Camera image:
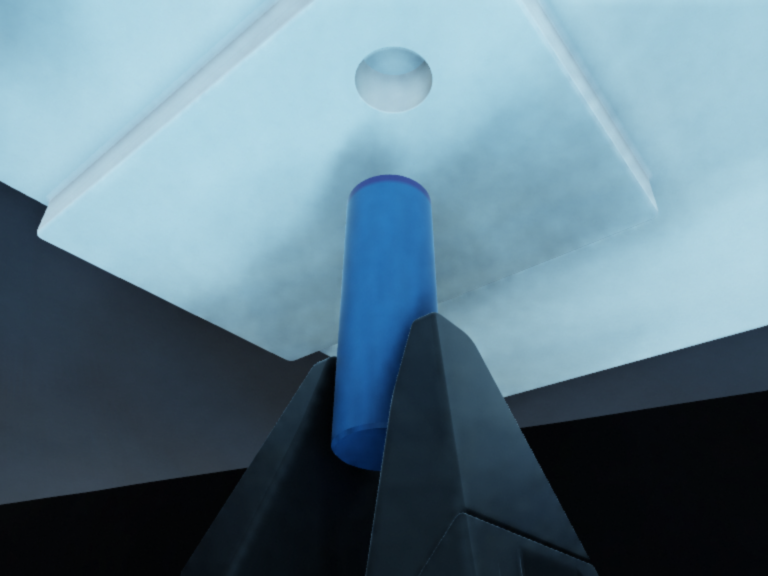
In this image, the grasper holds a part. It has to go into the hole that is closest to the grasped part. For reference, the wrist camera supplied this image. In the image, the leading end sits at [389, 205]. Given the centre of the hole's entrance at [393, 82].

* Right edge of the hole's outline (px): [432, 82]
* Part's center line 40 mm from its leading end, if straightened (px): [385, 402]
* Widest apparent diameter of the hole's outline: 77 px
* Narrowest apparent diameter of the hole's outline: 65 px

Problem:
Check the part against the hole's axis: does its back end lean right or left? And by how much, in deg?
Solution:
Right, 1°
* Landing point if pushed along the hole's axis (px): [391, 89]
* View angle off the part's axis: 44°
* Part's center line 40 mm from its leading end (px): [388, 392]

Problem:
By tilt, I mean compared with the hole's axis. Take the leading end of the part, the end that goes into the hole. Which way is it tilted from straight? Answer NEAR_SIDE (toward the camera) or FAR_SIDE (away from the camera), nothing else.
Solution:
FAR_SIDE

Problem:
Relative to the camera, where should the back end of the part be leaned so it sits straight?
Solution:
Away from the camera

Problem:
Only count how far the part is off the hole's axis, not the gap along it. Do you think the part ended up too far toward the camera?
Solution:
No

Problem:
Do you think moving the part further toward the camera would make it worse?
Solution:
No
